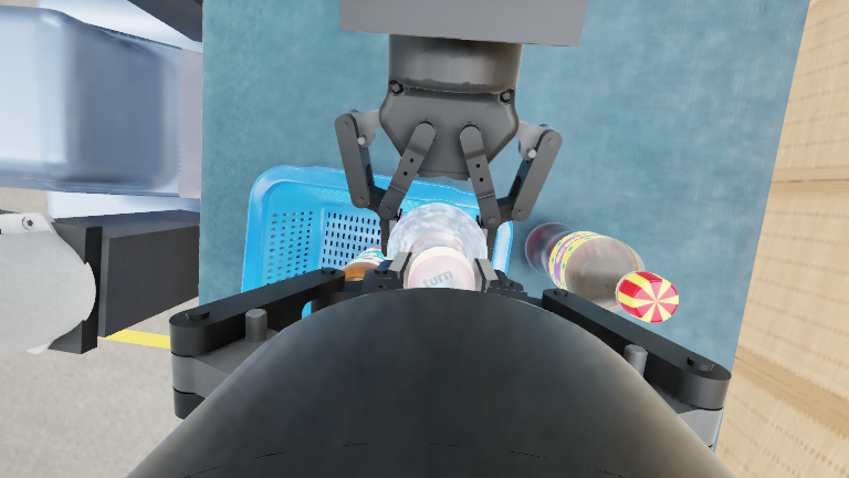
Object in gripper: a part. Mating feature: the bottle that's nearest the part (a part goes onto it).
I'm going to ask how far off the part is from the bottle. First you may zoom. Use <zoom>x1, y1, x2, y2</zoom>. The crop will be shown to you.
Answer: <zoom>390, 230, 510, 350</zoom>
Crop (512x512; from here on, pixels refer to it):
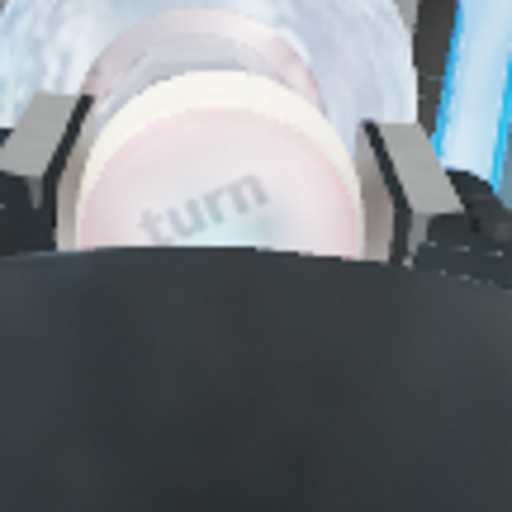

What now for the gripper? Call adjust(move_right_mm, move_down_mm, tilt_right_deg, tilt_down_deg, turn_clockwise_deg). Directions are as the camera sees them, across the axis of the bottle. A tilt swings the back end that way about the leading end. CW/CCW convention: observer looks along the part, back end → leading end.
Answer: adjust(-2.2, -4.0, 1, 1, 0)
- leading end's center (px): x=218, y=209
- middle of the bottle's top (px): x=198, y=164
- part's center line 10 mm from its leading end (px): x=218, y=229
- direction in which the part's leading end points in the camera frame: [0.05, -0.11, 0.99]

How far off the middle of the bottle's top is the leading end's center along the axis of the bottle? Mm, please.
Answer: Hard to tell when looking along the axis: roughly 0 to 15 mm. A look from the side would settle it.
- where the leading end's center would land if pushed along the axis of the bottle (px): x=218, y=198
